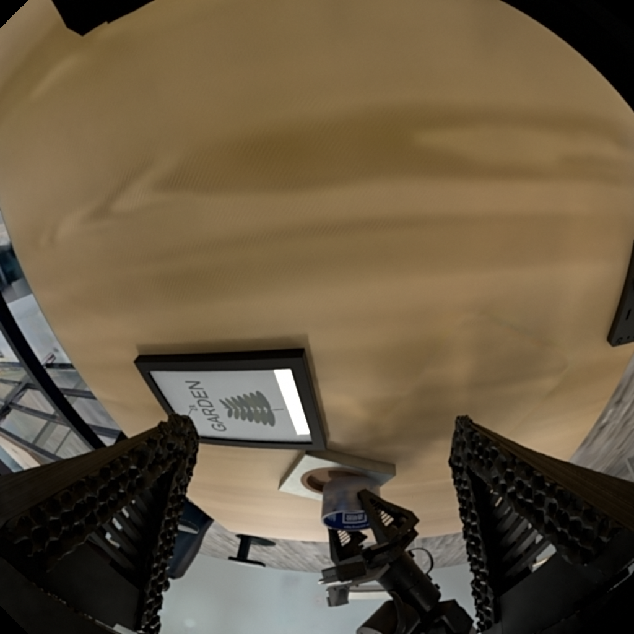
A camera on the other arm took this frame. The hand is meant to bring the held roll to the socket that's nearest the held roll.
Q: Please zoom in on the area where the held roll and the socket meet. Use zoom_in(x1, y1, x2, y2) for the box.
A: zoom_in(260, 400, 400, 540)
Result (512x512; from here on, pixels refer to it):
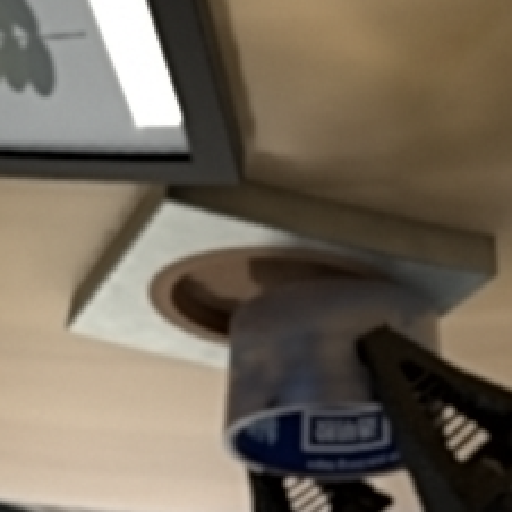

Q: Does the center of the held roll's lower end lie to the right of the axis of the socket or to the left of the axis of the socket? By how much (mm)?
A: 23.2 mm right

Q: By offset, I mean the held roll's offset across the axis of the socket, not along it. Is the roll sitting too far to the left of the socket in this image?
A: No

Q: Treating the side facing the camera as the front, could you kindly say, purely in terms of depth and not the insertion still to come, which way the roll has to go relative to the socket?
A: Toward the front

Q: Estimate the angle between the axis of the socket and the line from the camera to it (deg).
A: 65

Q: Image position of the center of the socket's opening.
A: x=277, y=305

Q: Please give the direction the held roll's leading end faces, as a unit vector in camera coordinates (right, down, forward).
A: [0.07, -0.47, 0.88]

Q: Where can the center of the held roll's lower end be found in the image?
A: x=334, y=328

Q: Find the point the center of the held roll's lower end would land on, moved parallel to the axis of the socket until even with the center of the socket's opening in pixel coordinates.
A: x=335, y=319

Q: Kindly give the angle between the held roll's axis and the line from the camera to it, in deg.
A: 62

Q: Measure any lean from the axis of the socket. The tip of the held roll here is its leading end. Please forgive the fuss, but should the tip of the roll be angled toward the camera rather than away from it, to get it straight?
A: Yes
